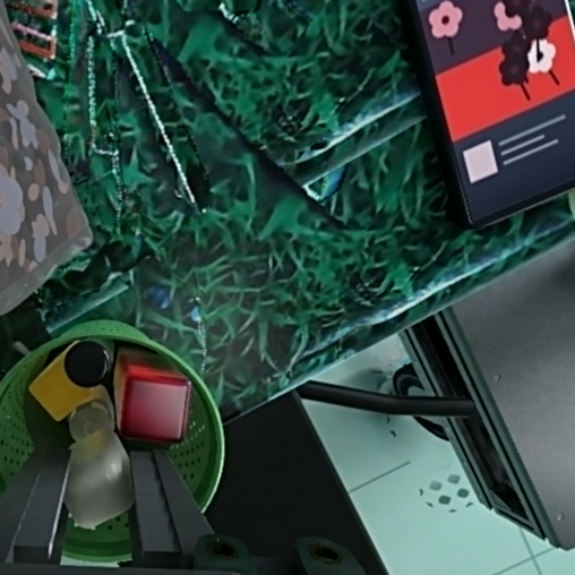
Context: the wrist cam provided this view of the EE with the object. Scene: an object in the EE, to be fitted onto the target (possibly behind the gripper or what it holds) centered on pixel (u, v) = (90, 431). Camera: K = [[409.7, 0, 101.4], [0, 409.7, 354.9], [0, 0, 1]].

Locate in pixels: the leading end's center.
(98, 458)

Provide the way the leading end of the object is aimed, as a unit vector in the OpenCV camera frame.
[0.01, -0.11, 0.99]

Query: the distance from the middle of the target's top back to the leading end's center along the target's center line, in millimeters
32.2 mm

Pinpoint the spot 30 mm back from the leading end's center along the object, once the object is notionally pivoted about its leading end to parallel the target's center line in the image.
(97, 495)

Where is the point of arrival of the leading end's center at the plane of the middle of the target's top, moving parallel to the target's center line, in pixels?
(99, 430)

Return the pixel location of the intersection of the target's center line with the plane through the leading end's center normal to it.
(87, 458)

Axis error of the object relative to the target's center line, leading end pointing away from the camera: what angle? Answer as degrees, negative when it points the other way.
3

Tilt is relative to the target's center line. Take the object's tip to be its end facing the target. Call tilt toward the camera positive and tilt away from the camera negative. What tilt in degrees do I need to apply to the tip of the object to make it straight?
+3°
